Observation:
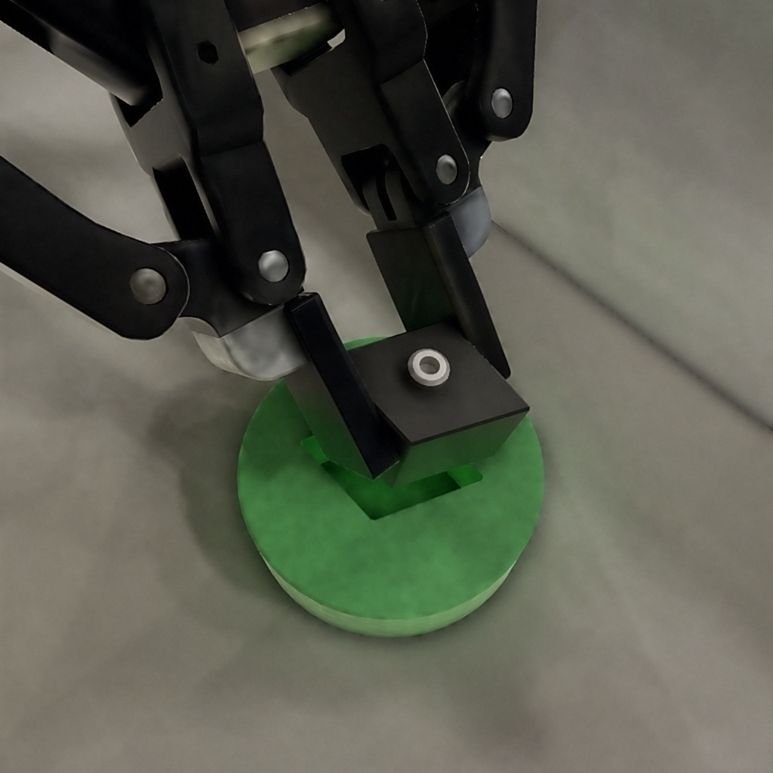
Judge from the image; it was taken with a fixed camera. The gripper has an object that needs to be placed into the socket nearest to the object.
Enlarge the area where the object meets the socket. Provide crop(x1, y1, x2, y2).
crop(250, 280, 610, 640)
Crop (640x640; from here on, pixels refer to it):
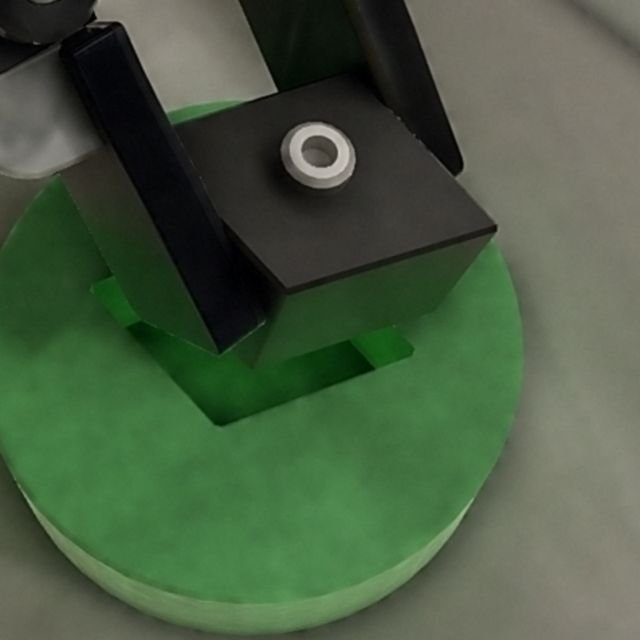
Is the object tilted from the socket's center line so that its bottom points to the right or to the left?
Left
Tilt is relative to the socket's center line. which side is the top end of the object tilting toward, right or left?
right
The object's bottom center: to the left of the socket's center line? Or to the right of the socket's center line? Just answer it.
Right
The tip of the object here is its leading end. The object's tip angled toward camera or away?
away
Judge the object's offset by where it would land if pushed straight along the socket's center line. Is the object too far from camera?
Yes
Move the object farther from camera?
No
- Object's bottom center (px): x=281, y=272
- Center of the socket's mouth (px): x=250, y=319
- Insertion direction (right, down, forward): [0.00, 0.52, 0.86]
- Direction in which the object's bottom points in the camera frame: [-0.14, 0.46, 0.88]
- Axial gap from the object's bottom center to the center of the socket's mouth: 0.010 m
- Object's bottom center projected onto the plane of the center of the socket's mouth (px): x=279, y=305
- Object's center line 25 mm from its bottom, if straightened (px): x=288, y=166
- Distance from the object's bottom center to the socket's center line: 0.004 m
